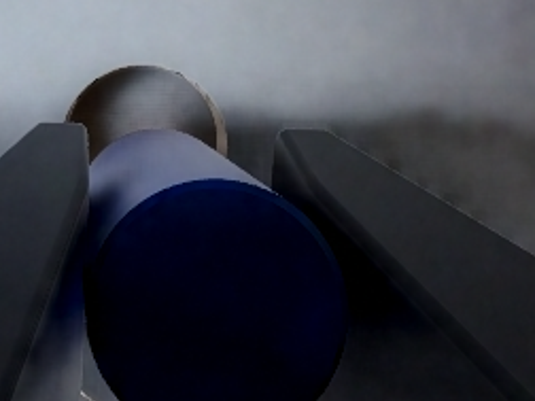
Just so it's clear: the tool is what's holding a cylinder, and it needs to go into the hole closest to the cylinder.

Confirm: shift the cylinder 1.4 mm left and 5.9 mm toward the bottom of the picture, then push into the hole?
No. That move goes the wrong way. Swing the cylinder's tail end 3° left, pivoting on its leading end. Move the cylinder 1.4 mm left and 5.9 mm toward the top of the picture. Then guide it straight in.
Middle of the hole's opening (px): (143, 148)
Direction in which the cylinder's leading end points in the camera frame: [0.02, 0.08, 1.00]

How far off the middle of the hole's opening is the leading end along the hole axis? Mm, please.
Unclear when looking along the axis: roughly 0 to 13 mm. A side view would settle it.
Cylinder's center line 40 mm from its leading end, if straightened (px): (173, 283)
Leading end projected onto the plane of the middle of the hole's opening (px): (157, 206)
